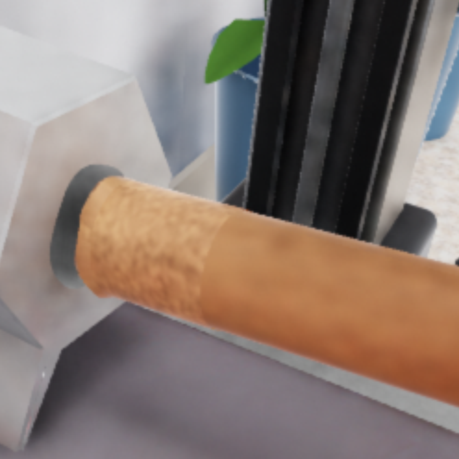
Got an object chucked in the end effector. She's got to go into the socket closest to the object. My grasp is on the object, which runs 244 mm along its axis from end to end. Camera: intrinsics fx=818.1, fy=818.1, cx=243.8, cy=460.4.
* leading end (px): (107, 234)
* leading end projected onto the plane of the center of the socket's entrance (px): (90, 227)
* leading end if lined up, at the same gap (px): (109, 233)
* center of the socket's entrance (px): (92, 225)
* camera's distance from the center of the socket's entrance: 13.8 cm
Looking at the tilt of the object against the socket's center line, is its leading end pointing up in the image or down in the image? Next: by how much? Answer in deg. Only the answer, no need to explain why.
down, 6°
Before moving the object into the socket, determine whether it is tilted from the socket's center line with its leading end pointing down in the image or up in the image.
down
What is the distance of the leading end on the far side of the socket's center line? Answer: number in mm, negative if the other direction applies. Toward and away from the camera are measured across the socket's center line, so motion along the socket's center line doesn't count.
-0.2
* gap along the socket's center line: 3.4 mm
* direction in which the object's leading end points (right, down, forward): [-0.87, -0.34, 0.37]
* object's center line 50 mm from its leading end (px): (404, 321)
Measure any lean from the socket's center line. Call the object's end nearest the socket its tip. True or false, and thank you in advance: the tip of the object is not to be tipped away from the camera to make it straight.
True
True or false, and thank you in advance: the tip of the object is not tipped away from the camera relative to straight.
False
